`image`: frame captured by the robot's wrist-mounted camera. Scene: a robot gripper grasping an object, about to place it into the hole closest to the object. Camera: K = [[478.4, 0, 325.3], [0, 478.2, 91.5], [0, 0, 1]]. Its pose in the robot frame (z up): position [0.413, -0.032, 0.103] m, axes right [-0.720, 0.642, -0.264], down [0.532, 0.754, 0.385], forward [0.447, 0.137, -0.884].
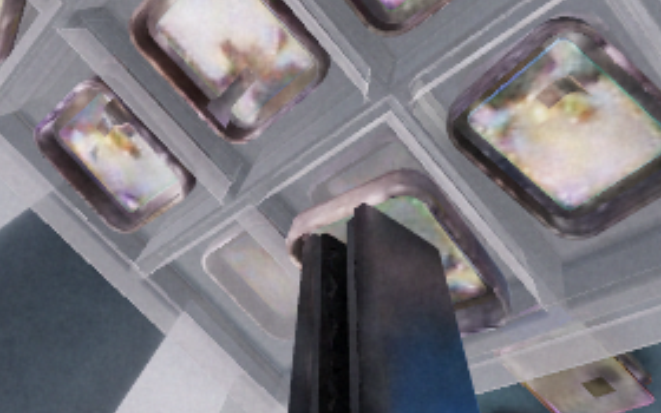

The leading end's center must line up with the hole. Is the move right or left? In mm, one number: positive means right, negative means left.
-1.9

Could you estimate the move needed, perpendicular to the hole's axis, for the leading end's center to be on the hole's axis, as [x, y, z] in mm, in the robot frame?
[7.1, 4.0, 0.0]

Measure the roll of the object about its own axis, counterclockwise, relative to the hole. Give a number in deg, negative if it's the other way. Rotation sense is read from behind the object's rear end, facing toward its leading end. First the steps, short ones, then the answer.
Across its leading end, its midline runs from [336, 274] to [471, 226]
Matched to the hole, that would run from [341, 279] to [465, 219]
So it's rolled about 7° clockwise
Answer: -7

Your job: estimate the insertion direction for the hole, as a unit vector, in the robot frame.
[0.00, 0.00, -1.00]

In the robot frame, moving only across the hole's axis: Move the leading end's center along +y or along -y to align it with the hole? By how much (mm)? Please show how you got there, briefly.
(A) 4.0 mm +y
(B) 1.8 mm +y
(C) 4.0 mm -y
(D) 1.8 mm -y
Move right ≈ -1.9 mm, along [-0.68, 0.73, 0.00]
Move farther from the camera ≈ 7.9 mm, along [0.73, 0.68, 0.00]
y: -1.9 × 0.73 + 7.9 × 0.68 = 4.0 mm
Answer: A

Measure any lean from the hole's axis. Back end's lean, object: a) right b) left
a

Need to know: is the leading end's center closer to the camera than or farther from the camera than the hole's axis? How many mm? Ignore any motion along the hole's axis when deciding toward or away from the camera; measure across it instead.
7.9 mm closer

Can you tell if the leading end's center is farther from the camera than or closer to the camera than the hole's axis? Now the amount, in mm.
7.9 mm closer

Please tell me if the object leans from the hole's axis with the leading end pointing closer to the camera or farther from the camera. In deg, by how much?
5° closer

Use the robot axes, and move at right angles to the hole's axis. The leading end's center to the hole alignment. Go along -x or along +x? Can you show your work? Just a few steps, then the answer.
Move right ≈ -1.9 mm, along [-0.68, 0.73, 0.00]
Move farther from the camera ≈ 7.9 mm, along [0.73, 0.68, 0.00]
x: -1.9 × -0.68 + 7.9 × 0.73 = 7.1 mm
Answer: +x

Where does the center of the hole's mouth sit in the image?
[389, 258]

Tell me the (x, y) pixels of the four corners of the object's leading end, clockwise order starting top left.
[283, 215], [419, 155], [517, 289], [383, 327]

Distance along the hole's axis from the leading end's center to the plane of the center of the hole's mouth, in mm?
5.4 mm

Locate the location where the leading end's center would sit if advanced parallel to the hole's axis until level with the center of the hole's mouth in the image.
[401, 237]
